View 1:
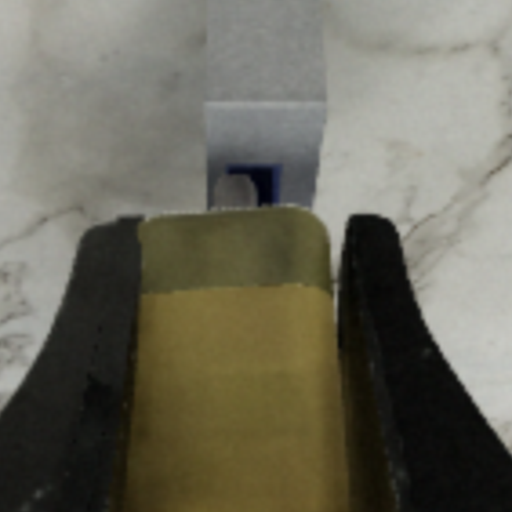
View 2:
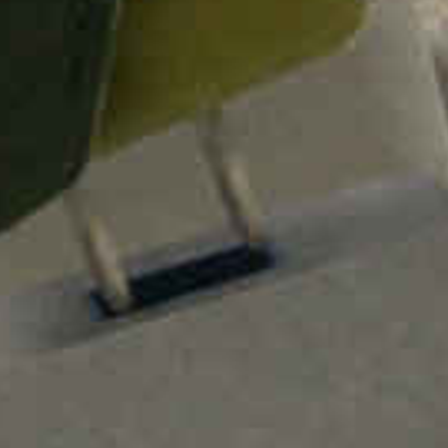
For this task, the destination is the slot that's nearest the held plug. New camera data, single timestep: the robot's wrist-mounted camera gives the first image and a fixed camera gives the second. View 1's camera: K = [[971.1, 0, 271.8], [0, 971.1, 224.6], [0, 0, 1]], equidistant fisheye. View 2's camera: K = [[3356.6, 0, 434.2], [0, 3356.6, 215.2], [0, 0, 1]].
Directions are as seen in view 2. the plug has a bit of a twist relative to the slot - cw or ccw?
ccw

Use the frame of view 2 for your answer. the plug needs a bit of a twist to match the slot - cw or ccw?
cw

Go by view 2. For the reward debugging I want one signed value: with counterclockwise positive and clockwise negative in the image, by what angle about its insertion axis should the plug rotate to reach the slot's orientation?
-7°

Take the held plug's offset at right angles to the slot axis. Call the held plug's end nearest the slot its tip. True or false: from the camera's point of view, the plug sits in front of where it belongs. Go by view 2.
True

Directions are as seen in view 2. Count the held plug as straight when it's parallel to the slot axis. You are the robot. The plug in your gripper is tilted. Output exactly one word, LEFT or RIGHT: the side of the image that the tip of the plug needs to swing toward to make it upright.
LEFT

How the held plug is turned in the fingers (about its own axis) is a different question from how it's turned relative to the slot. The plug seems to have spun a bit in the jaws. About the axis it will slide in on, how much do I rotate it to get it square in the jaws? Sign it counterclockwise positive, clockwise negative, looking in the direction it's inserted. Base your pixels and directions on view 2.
-6°

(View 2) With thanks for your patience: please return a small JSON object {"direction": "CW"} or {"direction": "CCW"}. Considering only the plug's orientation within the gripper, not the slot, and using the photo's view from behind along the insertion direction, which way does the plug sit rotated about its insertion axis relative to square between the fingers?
{"direction": "CCW"}

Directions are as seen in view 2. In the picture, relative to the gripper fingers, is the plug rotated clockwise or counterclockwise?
It's rotated counterclockwise.
